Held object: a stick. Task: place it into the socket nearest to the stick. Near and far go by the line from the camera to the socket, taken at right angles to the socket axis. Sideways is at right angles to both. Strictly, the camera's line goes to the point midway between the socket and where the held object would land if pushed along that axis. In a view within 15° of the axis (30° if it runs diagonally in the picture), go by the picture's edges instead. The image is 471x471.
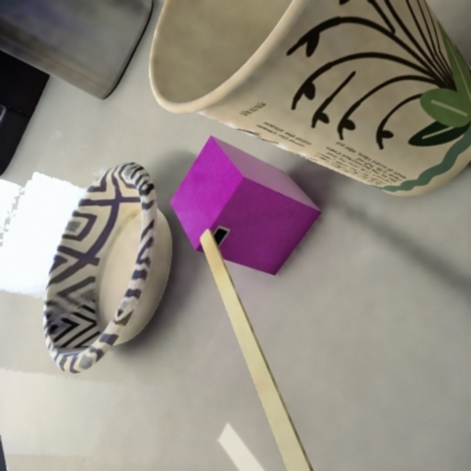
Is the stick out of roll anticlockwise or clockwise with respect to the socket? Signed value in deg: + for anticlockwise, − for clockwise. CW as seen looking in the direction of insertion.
-5
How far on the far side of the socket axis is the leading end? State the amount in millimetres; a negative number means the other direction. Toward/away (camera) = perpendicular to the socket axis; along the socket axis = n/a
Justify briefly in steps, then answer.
Leading end at (204, 233), socket at (217, 238)
Gap along the axis ≈ 3.0 mm
Pushed straight in, it lands at (202, 229)
Its miss has a component of 15.2 px nearer to the camera
Scale that way ≈ 1.66 px/mm
Offset = 15.2 / 1.66 = 9.2 mm
Answer: -9.2
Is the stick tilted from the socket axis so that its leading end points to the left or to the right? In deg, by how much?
4° right
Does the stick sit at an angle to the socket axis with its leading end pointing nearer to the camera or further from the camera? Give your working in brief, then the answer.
If it were straight, the stick would be seen about 40° from end-on
It's seen about 33° from end-on
Its rear end leans 40 - 33 = 7° nearer to the camera, so its leading end points further from the camera
Answer: Further
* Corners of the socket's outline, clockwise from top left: (218, 227), (228, 231), (215, 249), (206, 246)
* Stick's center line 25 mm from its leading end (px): (217, 264)
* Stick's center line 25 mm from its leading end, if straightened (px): (224, 267)
